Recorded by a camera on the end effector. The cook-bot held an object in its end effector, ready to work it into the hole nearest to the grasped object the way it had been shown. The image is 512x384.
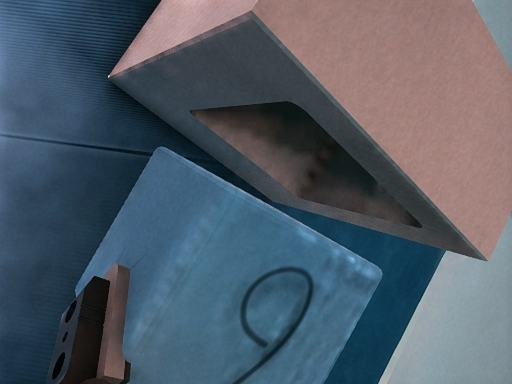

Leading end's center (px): [263, 202]
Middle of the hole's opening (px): [297, 165]
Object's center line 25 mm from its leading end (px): [230, 261]
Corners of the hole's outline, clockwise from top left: [185, 110], [294, 100], [428, 230], [298, 198]
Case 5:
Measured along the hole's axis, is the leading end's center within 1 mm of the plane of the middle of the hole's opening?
No
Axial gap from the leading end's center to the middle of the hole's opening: 19.5 mm
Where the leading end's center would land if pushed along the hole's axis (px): [289, 158]
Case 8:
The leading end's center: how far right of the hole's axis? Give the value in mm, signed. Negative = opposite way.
-4.1
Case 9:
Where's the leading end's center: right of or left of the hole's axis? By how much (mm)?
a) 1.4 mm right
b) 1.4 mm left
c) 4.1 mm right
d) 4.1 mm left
d
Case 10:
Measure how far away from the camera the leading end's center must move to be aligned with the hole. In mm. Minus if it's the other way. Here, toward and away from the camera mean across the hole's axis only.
+3.0
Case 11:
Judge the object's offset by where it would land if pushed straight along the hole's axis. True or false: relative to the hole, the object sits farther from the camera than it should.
False
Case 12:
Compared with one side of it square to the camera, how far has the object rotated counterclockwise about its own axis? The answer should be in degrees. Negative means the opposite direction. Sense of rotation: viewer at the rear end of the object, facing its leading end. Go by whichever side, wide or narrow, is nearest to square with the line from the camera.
-32
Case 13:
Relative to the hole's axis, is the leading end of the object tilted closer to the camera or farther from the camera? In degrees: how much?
10 deg closer
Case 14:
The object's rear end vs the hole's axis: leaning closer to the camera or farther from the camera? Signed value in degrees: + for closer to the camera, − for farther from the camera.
-10
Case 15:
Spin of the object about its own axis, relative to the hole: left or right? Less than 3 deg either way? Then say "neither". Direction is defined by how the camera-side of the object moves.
neither
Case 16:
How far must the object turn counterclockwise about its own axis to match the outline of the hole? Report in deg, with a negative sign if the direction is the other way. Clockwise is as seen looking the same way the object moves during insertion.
-1
